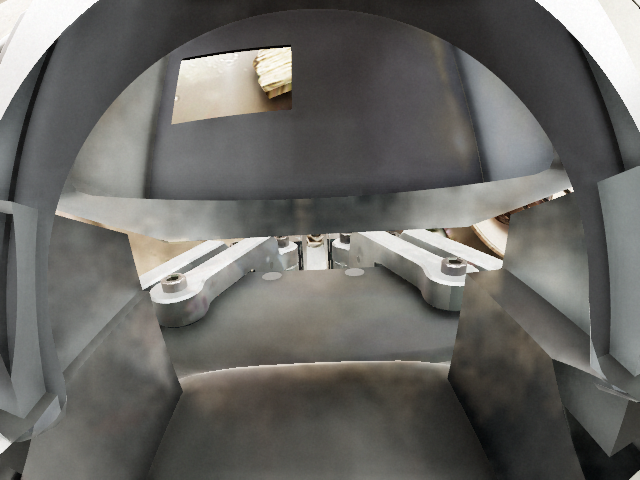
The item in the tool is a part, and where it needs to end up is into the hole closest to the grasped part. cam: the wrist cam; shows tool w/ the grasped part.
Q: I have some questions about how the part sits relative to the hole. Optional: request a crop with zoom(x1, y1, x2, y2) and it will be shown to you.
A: zoom(250, 200, 350, 300)
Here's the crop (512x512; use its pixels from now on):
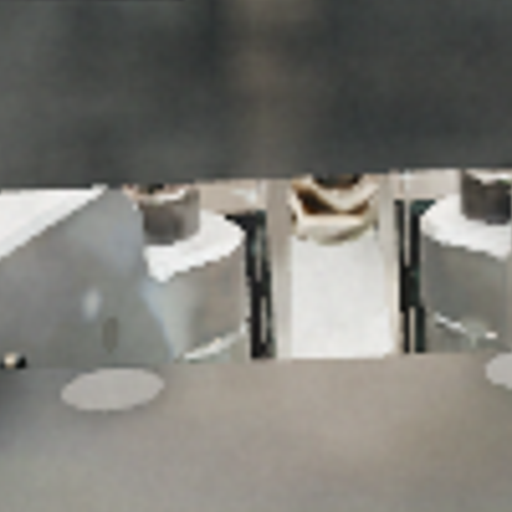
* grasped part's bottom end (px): [329, 178]
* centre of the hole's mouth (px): [323, 258]
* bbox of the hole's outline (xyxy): [245, 183, 400, 334]
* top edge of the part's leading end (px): [330, 110]
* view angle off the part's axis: 9°
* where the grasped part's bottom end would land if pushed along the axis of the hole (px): [287, 242]
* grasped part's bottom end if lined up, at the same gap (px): [369, 196]

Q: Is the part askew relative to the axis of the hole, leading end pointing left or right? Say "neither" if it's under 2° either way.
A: right

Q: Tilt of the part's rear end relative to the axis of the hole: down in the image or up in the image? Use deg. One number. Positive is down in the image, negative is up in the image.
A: +13

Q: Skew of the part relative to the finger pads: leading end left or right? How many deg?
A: Unclear from this view: probably between 37° left and 36° right. I'd look again from closer, or from another side.

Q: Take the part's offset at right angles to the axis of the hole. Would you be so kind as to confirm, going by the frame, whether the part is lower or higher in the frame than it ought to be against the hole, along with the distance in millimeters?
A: Higher, 1.6 mm

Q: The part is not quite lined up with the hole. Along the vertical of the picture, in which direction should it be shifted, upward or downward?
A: Downward
